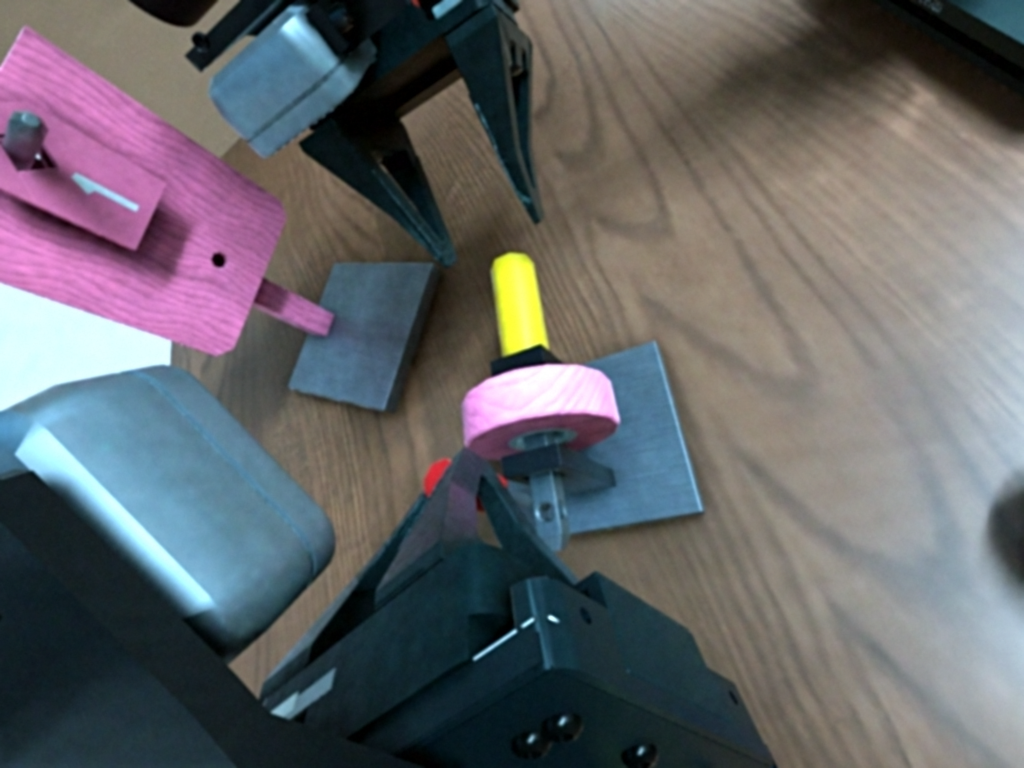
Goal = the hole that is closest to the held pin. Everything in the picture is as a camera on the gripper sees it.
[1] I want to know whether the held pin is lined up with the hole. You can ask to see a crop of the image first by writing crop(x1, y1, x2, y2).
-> crop(490, 430, 590, 530)
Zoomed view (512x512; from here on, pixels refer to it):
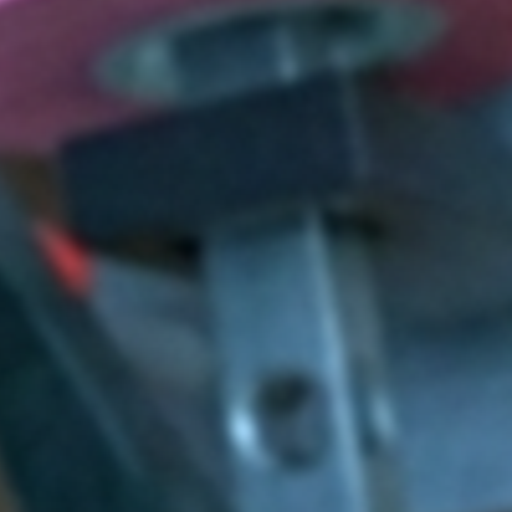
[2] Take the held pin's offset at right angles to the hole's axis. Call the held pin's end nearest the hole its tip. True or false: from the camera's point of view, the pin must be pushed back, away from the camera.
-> False
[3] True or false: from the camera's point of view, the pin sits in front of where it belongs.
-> False
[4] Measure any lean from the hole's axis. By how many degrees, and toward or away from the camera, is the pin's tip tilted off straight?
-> 8 degrees, toward the camera.
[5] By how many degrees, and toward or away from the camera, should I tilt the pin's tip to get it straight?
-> 8 degrees, away from the camera.
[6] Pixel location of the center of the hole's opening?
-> (284, 418)
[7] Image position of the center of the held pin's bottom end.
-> (214, 371)
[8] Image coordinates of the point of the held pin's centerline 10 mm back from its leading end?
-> (146, 355)
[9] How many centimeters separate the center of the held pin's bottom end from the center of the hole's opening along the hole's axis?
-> 0.23 cm
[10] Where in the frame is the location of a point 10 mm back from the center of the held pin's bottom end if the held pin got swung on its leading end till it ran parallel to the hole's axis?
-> (160, 361)
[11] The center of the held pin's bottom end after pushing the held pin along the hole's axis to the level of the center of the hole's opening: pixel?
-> (226, 373)
